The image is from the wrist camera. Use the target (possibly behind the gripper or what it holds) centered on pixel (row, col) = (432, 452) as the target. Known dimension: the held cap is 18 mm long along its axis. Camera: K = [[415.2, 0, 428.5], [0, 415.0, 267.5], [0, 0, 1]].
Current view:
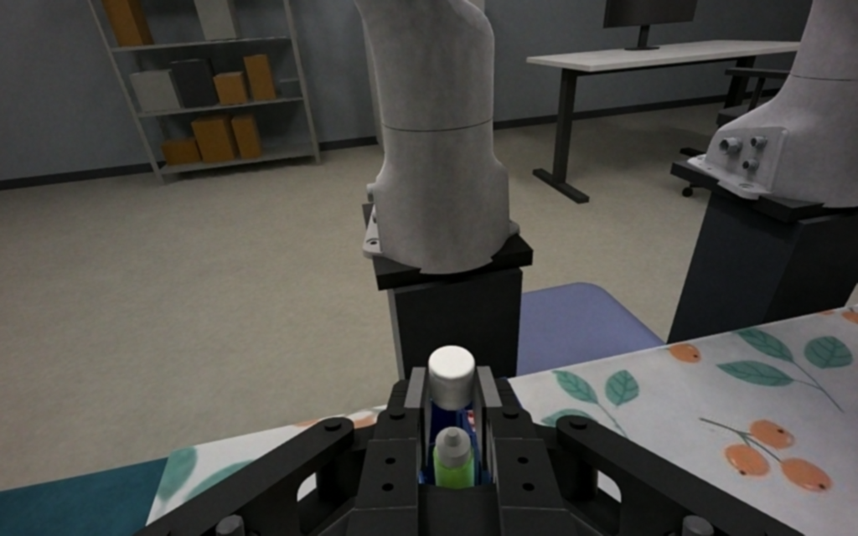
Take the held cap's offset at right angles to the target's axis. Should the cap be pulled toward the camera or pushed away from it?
pulled

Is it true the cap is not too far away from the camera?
No

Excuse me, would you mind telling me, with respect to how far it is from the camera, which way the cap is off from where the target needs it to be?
Too far from the camera
